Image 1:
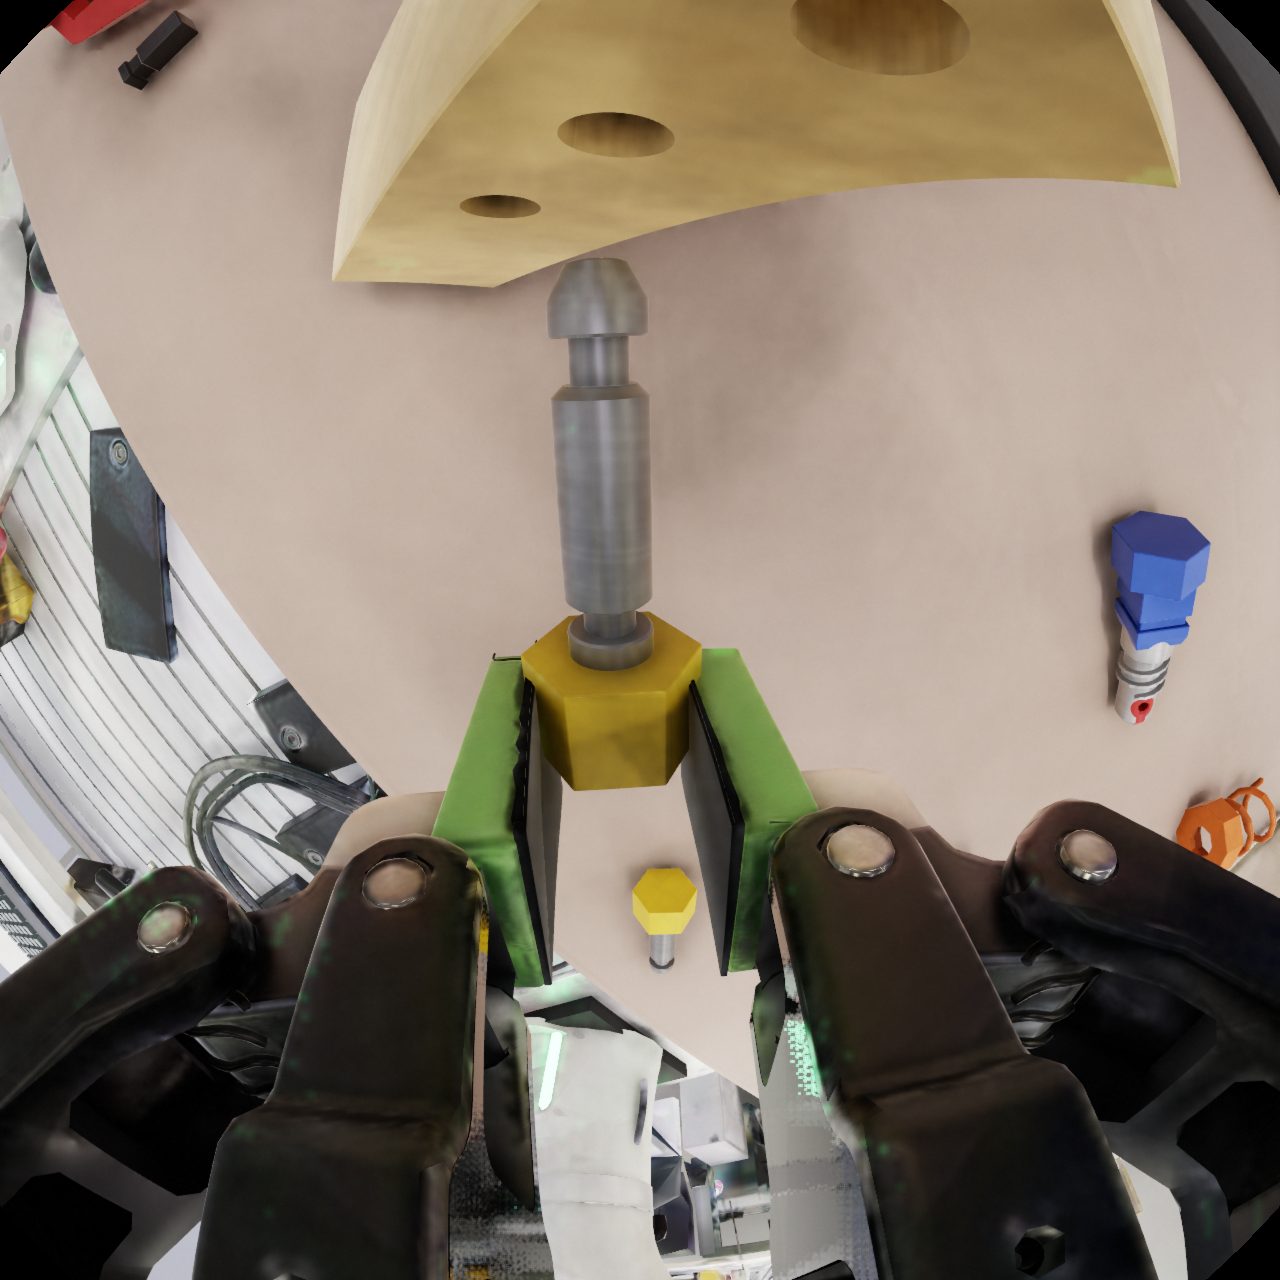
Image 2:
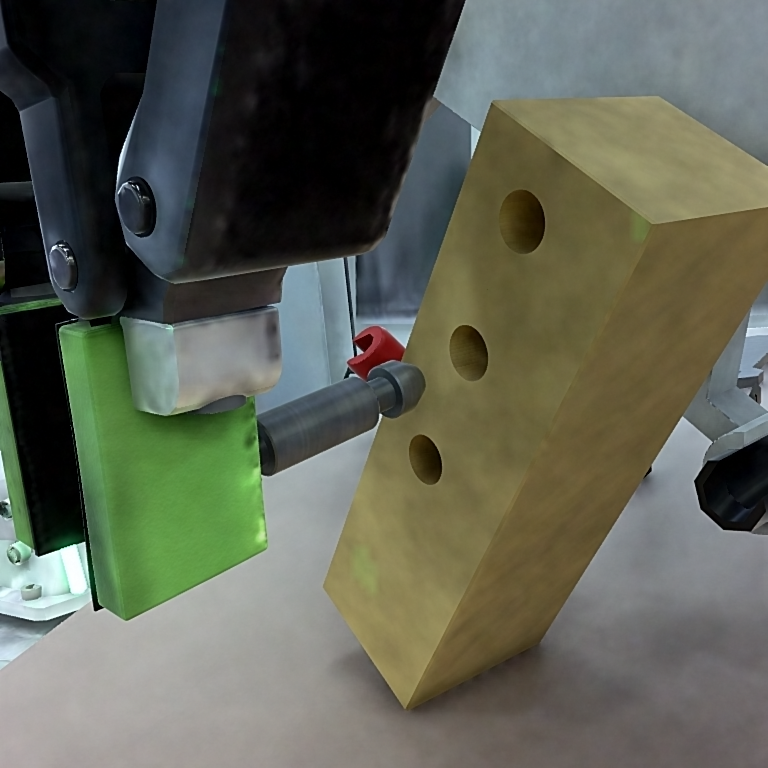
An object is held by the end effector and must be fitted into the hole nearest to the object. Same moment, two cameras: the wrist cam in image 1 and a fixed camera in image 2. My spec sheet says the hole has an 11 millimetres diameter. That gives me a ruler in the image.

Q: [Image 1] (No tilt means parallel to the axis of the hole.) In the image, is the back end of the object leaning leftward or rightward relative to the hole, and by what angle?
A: Rightward, 6°
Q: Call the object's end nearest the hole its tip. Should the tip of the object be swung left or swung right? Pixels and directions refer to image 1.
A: It should be swung right.
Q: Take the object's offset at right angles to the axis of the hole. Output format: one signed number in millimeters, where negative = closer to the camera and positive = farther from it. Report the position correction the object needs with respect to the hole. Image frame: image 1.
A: -2.8
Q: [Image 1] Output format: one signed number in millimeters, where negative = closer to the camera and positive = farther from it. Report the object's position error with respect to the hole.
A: 2.8
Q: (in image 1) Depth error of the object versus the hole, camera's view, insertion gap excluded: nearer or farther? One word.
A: farther
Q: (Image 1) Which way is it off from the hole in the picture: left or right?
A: Left
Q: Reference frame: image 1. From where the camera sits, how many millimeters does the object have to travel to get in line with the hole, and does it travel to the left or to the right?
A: 0.7 mm, to the right
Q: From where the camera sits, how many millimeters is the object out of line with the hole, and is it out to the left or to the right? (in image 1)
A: 0.7 mm, to the left
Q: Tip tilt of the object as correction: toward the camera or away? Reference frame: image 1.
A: As correction, the tip should be tilted 5° away from the camera.
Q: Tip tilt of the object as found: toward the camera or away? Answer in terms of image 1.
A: As found, the tip is tilted 5° toward the camera.
